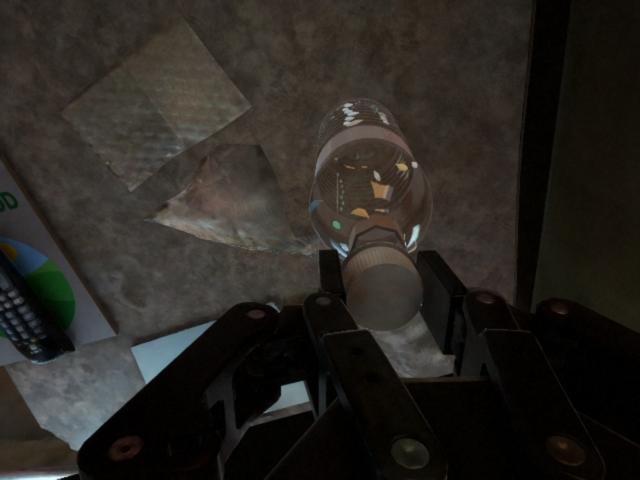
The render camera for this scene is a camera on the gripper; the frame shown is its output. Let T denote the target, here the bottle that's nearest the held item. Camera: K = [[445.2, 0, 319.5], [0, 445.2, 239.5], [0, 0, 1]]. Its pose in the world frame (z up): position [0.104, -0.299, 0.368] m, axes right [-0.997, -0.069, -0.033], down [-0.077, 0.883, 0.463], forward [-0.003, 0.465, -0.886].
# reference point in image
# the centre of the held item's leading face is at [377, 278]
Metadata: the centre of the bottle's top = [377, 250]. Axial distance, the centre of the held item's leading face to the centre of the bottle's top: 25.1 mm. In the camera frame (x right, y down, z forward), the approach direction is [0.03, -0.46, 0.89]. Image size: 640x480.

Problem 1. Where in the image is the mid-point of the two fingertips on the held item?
[376, 273]

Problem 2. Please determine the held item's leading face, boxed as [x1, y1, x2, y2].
[337, 241, 417, 313]

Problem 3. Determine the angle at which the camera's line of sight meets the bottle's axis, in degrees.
29 deg

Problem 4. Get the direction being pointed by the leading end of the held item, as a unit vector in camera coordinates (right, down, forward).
[-0.04, -0.36, 0.93]

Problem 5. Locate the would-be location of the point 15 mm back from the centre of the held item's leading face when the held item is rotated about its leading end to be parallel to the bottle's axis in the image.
[380, 301]

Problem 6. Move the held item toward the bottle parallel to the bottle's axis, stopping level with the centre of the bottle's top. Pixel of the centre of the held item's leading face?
[372, 247]

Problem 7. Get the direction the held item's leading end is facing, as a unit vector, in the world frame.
[0.07, 0.12, -0.99]

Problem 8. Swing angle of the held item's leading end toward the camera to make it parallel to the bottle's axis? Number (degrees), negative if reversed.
6

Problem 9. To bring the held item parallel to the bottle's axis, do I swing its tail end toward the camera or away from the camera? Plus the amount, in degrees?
away, 6 deg

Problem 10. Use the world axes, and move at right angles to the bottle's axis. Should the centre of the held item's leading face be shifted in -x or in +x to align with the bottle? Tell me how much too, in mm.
-x, 2.4 mm

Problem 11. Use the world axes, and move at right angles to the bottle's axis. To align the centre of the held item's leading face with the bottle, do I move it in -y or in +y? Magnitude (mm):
+y, 1.4 mm

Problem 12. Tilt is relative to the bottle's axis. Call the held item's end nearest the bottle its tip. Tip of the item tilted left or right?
Left

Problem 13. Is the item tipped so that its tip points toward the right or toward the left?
Its tip points toward the left.

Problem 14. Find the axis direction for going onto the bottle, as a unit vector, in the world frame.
[0.00, 0.00, -1.00]

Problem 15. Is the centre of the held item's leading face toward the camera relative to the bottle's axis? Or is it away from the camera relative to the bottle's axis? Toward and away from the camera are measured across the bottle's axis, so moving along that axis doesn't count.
toward

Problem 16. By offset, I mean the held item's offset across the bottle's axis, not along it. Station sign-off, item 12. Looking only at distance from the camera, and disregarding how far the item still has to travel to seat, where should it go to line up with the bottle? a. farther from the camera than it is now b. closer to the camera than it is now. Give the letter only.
a

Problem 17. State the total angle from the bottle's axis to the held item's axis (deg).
8 deg
